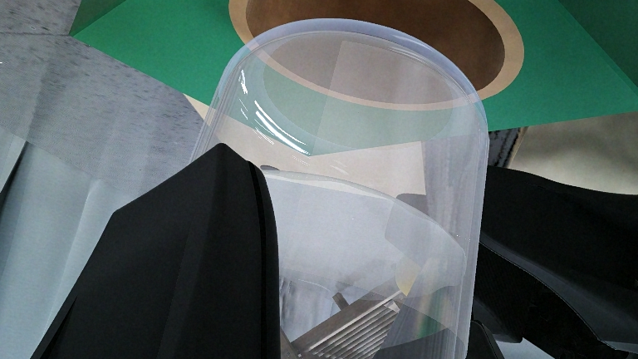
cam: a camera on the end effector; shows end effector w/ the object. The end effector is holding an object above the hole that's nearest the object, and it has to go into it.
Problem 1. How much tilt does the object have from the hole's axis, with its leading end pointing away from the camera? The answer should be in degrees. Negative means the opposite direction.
11.4

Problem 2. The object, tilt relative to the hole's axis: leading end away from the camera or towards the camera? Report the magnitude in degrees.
Away, 11.4°

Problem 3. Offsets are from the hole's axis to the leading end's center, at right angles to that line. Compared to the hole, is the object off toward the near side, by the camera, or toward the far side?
Toward the near side, 4 mm.

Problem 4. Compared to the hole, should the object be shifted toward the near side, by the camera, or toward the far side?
Toward the far side, 4 mm.

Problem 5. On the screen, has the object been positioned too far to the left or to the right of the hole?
It has been positioned too far to the left.

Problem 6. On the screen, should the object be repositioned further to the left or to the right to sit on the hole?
It should be repositioned further to the right.
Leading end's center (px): x=355, y=97
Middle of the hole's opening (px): x=371, y=46
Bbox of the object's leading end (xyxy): [241, 10, 477, 160]
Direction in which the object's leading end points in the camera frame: [0.22, -0.86, 0.46]
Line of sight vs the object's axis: 54.5°
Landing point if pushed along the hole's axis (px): x=370, y=35
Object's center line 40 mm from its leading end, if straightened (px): x=300, y=335
